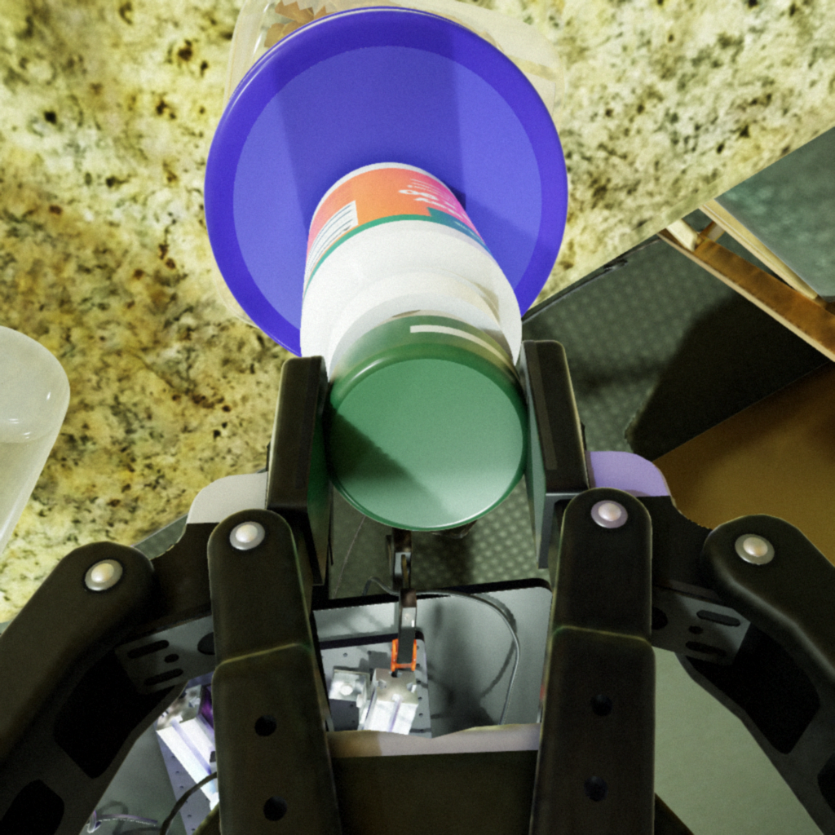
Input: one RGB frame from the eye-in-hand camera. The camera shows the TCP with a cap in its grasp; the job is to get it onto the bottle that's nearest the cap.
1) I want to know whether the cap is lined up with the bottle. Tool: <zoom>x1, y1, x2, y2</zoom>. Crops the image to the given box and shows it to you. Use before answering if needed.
<zoom>240, 210, 560, 530</zoom>
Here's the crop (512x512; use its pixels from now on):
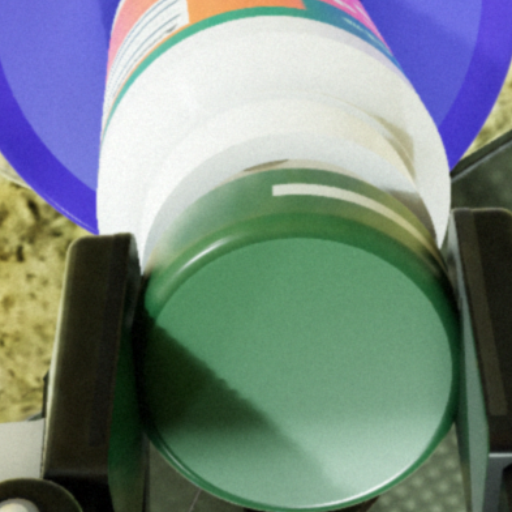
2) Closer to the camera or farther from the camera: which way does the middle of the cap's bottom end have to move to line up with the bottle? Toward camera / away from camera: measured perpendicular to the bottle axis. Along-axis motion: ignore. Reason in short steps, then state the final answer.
Leading end at (295, 316), bottle at (291, 275)
Gap along the axis ≈ 7.6 mm
Pushed straight on, it lands at (289, 289)
Its miss has a component of 12.4 px farther from the camera
Scale that way ≈ 7.13 px/mm
Offset = 12.4 / 7.13 = 1.7 mm
=> Closer
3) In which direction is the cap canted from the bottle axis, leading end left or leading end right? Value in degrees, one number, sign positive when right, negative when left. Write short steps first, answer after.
Leading end at (295, 316)
10 mm back along its center line: (297, 356)
If it were straight, that would be at (304, 356)
The difference has a component of 7.3 px left
At about 8.74 px/mm, that's 7.3 / 8.74 = 0.8 mm
Its tail end leans asin(0.8 / 10) = 5° that way, so its leading end points right
=> 5
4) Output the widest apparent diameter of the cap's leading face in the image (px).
316 px
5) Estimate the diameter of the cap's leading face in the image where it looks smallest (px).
280 px
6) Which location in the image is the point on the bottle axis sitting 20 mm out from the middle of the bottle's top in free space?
(309, 352)
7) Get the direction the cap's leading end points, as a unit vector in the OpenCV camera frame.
[-0.01, -0.47, 0.88]
